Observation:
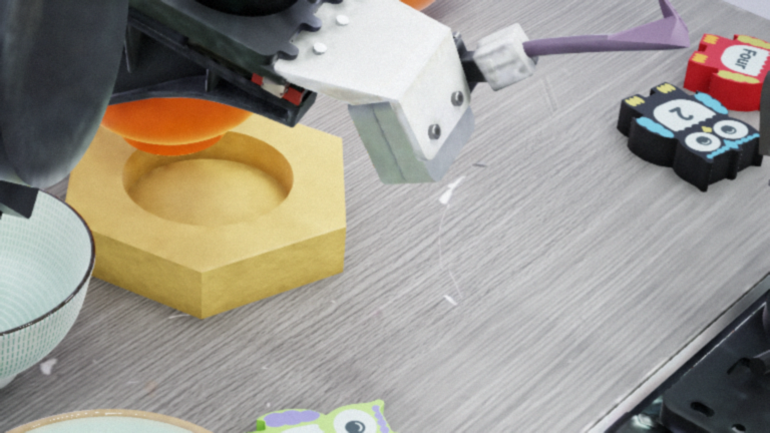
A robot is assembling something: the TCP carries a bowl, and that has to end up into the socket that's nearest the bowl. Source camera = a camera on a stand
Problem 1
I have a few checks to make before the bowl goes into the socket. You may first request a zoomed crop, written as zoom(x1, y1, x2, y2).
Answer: zoom(0, 0, 380, 380)
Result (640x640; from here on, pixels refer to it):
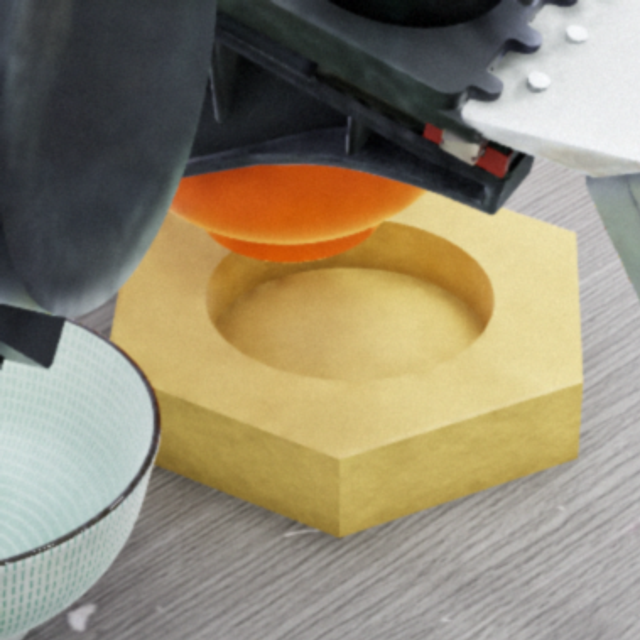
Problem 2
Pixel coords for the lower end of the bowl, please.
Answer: (291, 211)
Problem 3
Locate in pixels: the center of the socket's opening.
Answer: (350, 296)
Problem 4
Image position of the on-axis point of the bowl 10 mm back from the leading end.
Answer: (290, 181)
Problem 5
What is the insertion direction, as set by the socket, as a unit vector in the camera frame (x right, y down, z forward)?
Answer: [-0.07, 0.81, 0.58]
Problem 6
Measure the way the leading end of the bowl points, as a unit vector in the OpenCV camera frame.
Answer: [-0.04, 0.79, 0.61]
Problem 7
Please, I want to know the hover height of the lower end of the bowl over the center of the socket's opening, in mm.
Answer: 21.2 mm
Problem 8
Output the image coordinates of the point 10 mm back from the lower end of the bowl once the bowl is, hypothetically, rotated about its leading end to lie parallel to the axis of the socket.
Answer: (291, 181)
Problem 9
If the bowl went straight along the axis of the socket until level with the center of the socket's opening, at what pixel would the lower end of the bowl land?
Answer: (292, 274)
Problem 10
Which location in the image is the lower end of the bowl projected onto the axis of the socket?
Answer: (351, 232)
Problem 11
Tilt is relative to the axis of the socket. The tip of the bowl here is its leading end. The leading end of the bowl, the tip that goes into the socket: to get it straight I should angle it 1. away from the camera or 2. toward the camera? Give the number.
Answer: 2
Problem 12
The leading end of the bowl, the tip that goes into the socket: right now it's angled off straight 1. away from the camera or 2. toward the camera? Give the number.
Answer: 1
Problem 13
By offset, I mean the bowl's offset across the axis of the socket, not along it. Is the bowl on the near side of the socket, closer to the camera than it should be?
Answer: No
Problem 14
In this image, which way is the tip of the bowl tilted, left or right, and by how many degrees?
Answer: Right, 2 degrees
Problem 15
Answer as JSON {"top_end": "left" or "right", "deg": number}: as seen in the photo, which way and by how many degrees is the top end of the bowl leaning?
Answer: {"top_end": "left", "deg": 2}
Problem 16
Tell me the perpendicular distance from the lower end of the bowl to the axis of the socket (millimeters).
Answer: 19.6 mm
